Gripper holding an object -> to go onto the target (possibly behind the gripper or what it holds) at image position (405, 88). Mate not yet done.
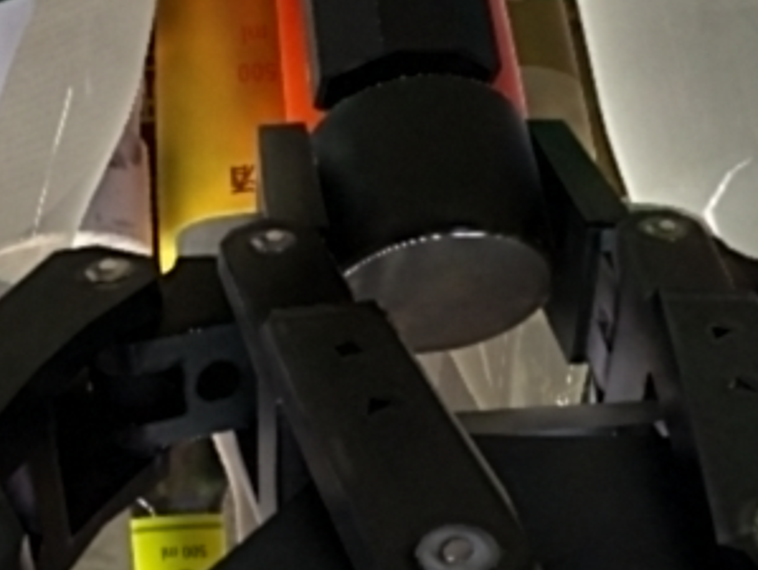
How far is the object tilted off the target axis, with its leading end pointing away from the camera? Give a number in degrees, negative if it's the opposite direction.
18.0

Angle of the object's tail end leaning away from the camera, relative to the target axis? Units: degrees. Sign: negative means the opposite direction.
-18.0

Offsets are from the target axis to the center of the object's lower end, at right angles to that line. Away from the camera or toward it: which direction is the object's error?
Away from the camera.

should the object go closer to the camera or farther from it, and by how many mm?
closer to the camera, 4 mm

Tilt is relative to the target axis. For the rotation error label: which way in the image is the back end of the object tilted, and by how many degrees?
Right, 2.0°
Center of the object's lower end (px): [414, 151]
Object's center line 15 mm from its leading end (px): [429, 235]
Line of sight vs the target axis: 66.9°
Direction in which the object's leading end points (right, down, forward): [-0.06, -0.79, 0.61]
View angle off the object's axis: 52.2°
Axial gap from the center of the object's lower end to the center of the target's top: 9 mm
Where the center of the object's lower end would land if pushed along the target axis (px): [406, 98]
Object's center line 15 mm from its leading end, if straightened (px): [427, 249]
